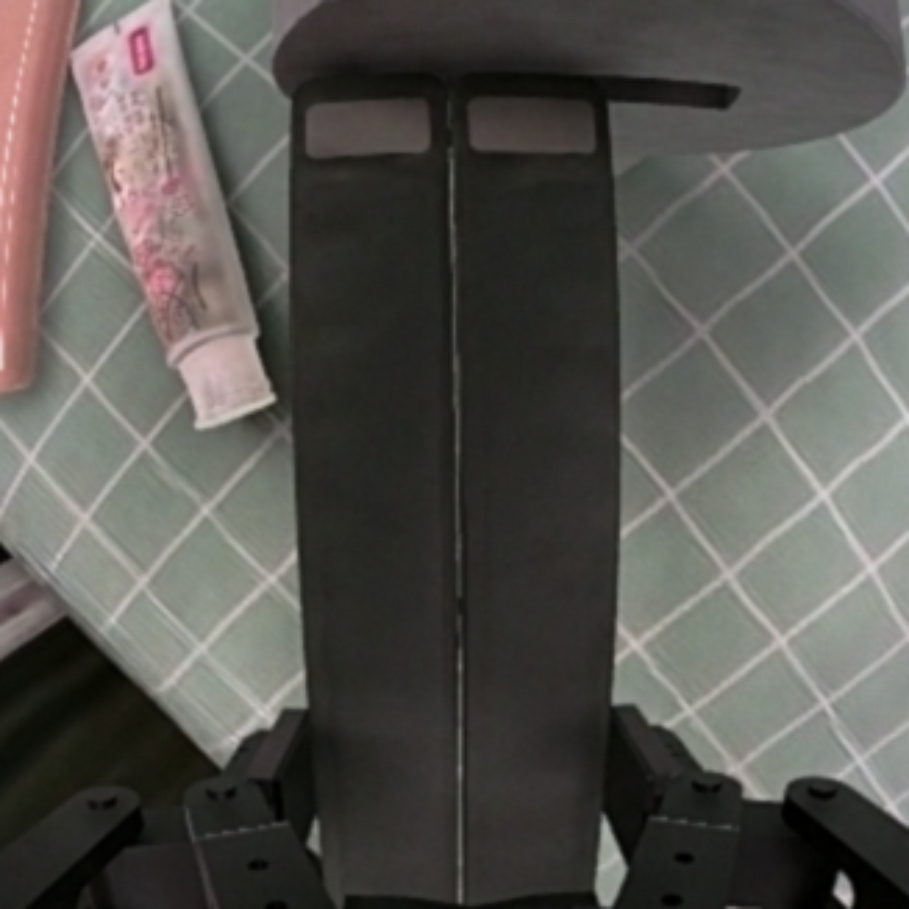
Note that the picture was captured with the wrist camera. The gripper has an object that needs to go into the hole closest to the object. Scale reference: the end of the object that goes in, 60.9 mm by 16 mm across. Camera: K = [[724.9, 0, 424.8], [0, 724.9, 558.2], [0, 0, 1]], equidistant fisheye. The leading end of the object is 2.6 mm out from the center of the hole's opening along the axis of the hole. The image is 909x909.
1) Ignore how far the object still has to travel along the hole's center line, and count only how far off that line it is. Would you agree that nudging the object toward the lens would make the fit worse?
Yes
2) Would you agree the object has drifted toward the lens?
Yes
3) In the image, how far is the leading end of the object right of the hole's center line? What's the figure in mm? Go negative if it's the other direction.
-28.6
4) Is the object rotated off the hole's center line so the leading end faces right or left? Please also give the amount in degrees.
Left, 1 degree
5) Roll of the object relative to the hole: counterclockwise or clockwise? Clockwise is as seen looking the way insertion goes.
Clockwise
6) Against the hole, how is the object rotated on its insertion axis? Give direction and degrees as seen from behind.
Clockwise 8°
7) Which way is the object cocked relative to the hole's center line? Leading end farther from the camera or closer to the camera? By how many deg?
Farther, 7 degrees
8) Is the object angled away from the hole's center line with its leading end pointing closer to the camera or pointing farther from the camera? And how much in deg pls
Farther, 7 degrees
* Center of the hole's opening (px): (590, 88)
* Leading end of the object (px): (448, 86)
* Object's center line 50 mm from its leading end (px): (454, 326)
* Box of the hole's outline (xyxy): [434, 76, 747, 110]
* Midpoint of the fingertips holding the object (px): (459, 754)
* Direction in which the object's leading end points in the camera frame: [-0.02, -0.98, -0.19]
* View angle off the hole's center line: 71 degrees
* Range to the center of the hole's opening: 16.2 cm
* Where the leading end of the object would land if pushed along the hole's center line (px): (448, 74)
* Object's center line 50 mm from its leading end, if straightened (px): (452, 328)
